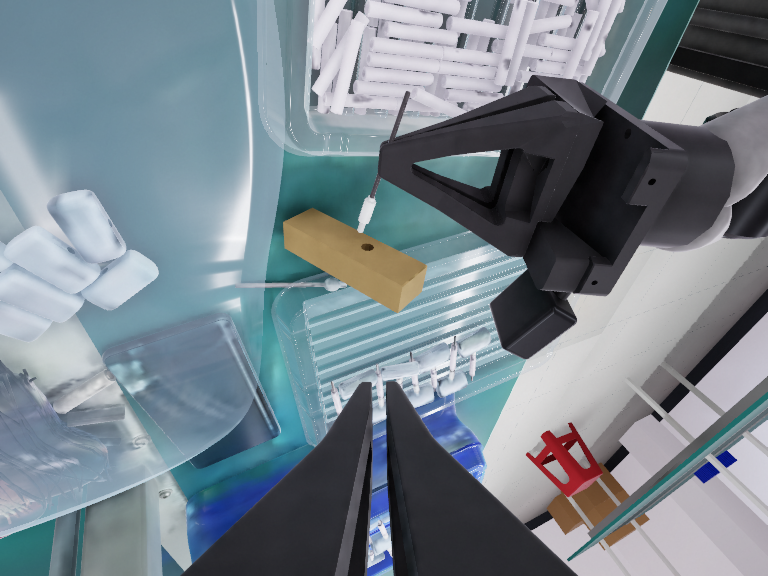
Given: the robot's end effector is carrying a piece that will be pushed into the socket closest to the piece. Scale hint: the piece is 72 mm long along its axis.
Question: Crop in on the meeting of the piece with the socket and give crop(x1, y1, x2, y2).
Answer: crop(290, 160, 390, 260)
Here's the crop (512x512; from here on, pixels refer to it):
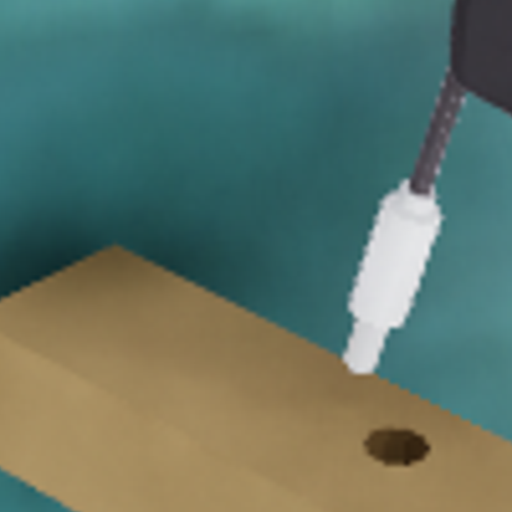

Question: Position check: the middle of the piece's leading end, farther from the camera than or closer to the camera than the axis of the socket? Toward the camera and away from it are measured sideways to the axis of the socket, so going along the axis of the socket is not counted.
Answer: Farther

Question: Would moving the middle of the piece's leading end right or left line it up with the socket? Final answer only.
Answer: Right

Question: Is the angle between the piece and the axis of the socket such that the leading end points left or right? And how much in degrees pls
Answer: 12.3° left

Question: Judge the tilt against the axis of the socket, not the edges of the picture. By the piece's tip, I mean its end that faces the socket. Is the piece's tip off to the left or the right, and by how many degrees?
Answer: The left, 12.3°
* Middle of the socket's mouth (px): [396, 446]
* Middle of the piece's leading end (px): [358, 366]
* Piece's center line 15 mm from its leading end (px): [401, 242]
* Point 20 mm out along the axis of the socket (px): [413, 275]
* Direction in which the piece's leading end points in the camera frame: [-0.32, 0.72, 0.61]
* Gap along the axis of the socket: 7 mm
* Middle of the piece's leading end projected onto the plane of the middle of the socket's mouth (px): [353, 422]
